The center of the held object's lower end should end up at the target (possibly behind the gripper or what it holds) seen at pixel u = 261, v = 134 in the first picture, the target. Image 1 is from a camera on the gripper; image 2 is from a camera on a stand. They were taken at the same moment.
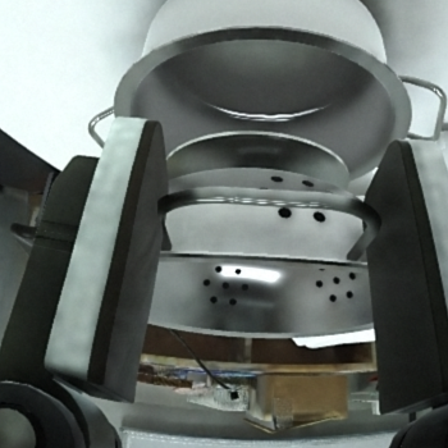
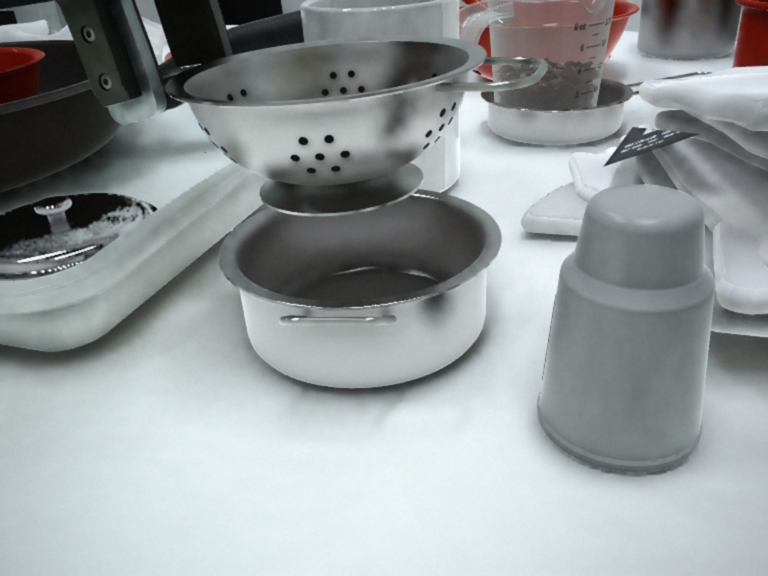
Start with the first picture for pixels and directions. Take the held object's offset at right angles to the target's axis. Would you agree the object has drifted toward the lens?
Yes
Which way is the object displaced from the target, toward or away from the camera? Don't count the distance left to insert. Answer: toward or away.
toward
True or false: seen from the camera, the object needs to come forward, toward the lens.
False
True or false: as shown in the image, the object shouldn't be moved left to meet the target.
True
